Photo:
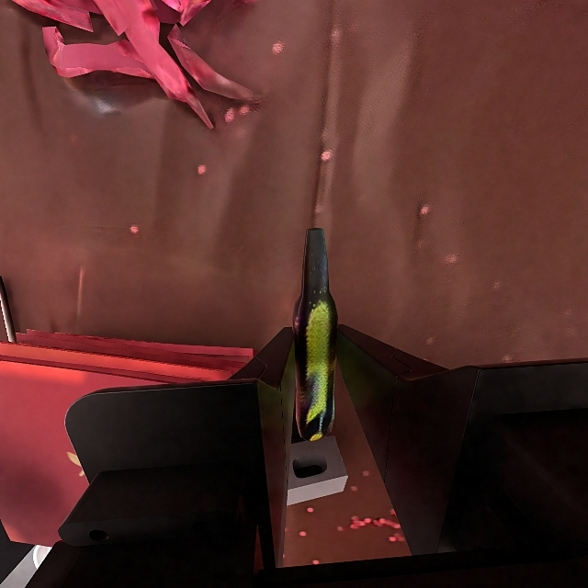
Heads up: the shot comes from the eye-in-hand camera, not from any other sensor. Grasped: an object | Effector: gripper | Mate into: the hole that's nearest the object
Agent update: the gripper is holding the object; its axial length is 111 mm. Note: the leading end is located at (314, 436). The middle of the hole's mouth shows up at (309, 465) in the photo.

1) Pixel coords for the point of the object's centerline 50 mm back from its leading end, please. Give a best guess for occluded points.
(315, 365)
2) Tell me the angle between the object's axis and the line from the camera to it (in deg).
34 degrees
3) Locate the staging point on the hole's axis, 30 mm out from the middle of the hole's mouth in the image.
(313, 439)
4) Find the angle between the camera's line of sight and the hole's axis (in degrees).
23 degrees
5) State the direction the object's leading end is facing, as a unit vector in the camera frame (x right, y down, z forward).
[0.03, 0.90, 0.43]
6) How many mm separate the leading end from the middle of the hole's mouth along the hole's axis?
33.6 mm
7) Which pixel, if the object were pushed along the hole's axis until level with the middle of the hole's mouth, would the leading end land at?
(310, 465)
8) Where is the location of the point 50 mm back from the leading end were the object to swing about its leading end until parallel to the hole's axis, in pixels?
(324, 374)
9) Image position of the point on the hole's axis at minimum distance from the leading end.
(314, 435)
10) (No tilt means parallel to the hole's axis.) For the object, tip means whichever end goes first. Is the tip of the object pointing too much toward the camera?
Yes
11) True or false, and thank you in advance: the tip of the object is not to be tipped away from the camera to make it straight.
False
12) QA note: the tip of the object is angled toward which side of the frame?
Right
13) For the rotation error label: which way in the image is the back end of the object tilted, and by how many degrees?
Left, 5°
